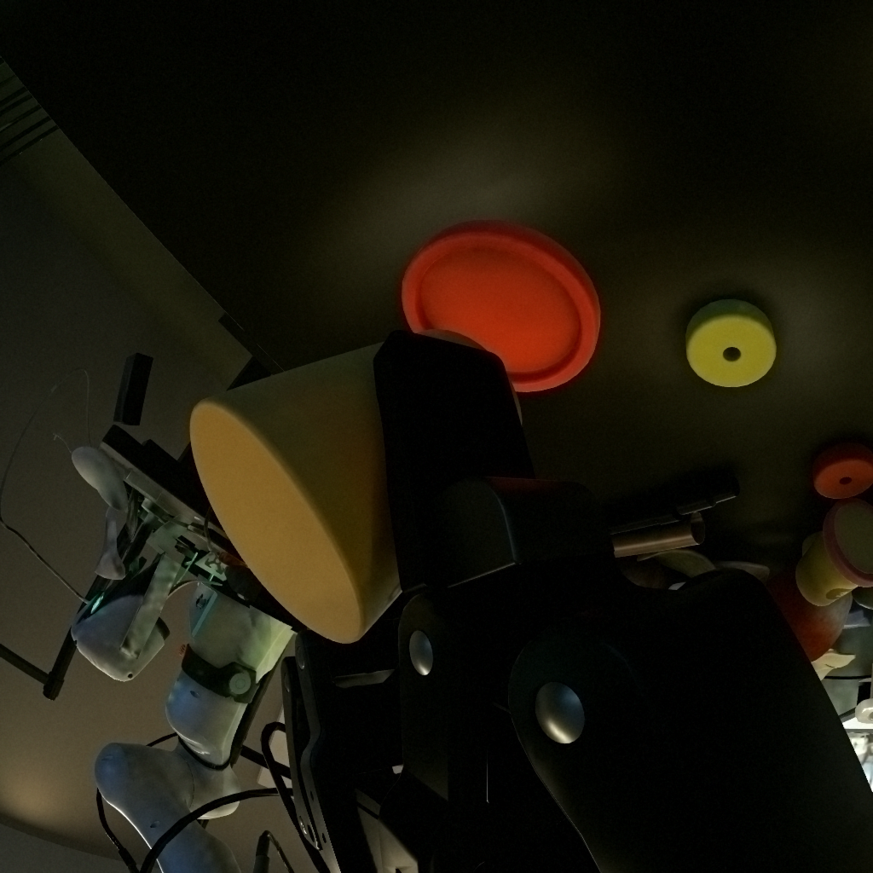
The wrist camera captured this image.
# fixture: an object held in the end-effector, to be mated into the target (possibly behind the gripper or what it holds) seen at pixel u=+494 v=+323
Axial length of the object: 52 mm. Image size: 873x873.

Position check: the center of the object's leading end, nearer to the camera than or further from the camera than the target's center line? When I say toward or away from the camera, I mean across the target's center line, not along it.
further
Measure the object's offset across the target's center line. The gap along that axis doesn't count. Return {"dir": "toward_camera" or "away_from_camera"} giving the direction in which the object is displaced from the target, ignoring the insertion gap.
{"dir": "away_from_camera"}
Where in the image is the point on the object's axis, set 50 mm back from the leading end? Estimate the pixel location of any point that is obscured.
[271, 525]
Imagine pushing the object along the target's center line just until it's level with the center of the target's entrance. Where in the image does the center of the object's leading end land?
[486, 329]
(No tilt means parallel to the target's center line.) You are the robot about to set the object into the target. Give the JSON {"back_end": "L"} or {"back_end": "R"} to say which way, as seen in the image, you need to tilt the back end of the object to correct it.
{"back_end": "R"}
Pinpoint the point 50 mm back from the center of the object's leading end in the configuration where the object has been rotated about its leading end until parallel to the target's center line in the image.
[356, 612]
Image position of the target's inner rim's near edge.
[524, 258]
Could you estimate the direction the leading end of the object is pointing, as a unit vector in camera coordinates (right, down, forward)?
[0.60, -0.42, 0.68]
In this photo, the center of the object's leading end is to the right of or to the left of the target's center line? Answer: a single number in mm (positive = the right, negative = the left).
-1
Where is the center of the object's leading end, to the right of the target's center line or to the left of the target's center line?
left
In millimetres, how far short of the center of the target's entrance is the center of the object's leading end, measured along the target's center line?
28 mm
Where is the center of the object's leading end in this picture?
[450, 407]
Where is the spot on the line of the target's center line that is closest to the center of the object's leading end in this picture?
[459, 402]
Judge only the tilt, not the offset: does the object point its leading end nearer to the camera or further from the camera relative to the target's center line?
further
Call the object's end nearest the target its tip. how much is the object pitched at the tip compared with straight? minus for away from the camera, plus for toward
-17.2°
